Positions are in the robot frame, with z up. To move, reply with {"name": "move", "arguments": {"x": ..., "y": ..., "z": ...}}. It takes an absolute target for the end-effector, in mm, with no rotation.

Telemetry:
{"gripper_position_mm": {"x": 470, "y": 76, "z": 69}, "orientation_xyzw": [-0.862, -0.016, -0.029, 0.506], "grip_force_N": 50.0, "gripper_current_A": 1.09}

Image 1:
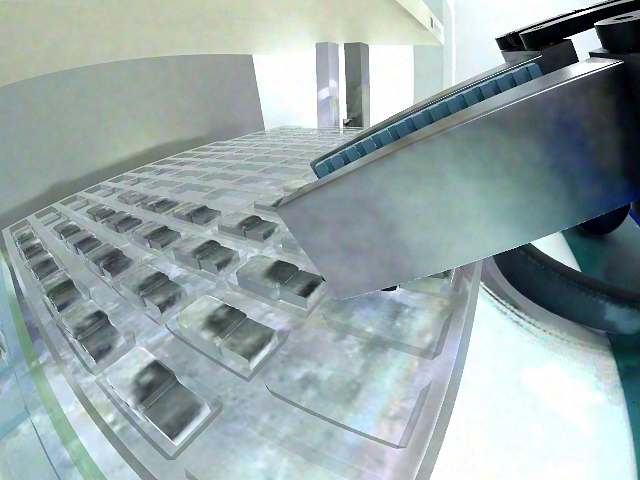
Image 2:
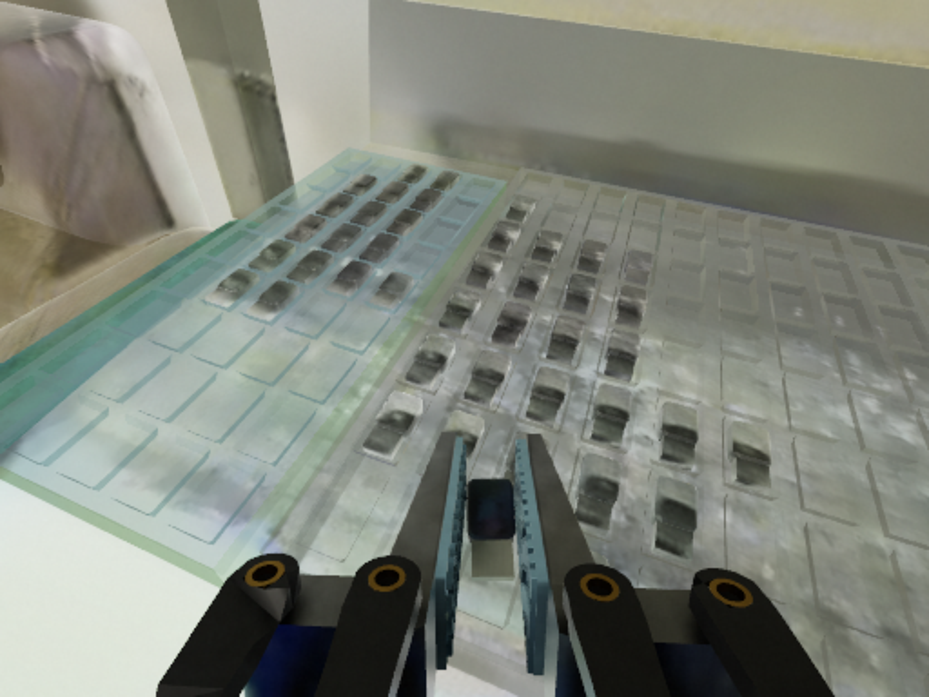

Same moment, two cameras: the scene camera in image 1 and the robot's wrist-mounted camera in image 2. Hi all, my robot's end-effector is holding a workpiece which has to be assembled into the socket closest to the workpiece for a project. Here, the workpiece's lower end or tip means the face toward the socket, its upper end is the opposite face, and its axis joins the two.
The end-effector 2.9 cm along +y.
{"name": "move", "arguments": {"x": 470, "y": 105, "z": 69}}
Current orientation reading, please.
[-0.862, -0.016, -0.029, 0.506]
